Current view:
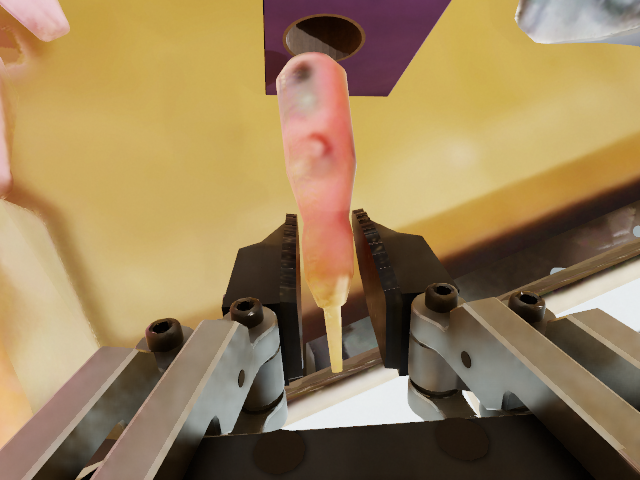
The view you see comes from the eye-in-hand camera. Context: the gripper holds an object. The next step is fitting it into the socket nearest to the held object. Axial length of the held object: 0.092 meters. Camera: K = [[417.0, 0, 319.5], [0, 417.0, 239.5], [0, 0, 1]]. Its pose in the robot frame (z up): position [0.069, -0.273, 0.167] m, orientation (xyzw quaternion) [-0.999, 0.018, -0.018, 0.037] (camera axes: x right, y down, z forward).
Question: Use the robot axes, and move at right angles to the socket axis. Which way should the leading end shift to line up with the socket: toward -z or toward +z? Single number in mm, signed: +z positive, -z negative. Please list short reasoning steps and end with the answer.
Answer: Move to the right ≈ 4.8 mm, along [1.00, 0.00, 0.05]
Move further from the camera ≈ 2.8 mm, along [0.05, 0.00, -1.00]
z: 4.8 × 0.05 + 2.8 × -1.0 = -2.6 mm
So: -2.6

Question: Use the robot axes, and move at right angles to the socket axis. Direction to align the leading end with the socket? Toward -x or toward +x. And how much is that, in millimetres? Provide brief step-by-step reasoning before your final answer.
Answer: Move to the right ≈ 4.8 mm, along [1.00, 0.00, 0.05]
Move further from the camera ≈ 2.8 mm, along [0.05, 0.00, -1.00]
x: 4.8 × 1.0 + 2.8 × 0.05 = 4.9 mm
So: 4.9 mm +x

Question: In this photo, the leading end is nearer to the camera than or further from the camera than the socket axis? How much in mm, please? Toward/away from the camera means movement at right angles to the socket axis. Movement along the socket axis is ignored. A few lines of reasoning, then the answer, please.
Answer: Leading end at [309, 65], socket at [324, 41]
Gap along the axis ≈ 9.2 mm
Pushed straight in, it lands at [308, 36]
Its miss has a component of 4.9 px nearer to the camera
Scale that way ≈ 1.78 px/mm
Offset = 4.9 / 1.78 = 2.8 mm
So: 2.8 mm nearer

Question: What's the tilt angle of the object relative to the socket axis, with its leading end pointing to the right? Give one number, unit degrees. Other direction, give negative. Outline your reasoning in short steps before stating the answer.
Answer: Leading end at [309, 65]
50 mm back along its center line: [326, 226]
If it were straight, that would be at [315, 227]
The difference has a component of 10.4 px to the right
At about 3.37 px/mm, that's 10.4 / 3.37 = 3.1 mm
Its rear end leans asin(3.1 / 50) = 4° that way, so its leading end points to the left
So: -4

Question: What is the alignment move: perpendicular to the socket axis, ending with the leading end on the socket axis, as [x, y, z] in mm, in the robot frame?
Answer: [4.9, 0.0, -2.5]

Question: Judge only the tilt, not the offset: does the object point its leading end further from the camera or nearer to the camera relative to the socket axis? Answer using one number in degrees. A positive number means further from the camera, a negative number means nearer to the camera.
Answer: 1

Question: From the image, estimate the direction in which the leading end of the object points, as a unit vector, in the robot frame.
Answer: [-0.06, 1.00, -0.02]
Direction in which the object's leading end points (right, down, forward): [-0.10, -0.99, 0.09]
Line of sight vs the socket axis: 60 degrees
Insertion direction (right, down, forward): [-0.04, -1.00, 0.07]
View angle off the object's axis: 62 degrees
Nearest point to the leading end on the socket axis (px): [325, 69]
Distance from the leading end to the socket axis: 5.5 mm
